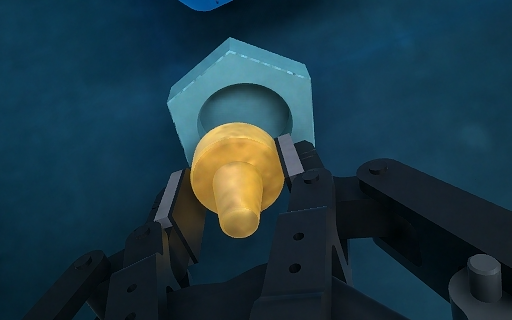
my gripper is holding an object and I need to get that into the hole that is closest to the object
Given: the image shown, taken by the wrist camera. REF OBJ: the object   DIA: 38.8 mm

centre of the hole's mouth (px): (245,127)
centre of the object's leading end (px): (237,161)
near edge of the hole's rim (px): (244,82)
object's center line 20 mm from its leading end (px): (238,185)
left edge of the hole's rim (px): (197,128)
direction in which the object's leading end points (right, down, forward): [-0.07, -0.48, 0.88]
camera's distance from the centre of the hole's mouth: 15.3 cm
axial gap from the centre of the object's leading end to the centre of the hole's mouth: 5.3 mm
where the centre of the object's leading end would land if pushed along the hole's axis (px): (237,154)

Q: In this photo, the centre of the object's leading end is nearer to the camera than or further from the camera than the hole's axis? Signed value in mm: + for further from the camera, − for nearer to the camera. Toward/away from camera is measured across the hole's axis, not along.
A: +14.6

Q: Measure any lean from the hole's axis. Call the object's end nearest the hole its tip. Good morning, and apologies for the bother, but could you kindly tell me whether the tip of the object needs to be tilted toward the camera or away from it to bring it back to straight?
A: Toward

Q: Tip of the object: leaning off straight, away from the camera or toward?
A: Away
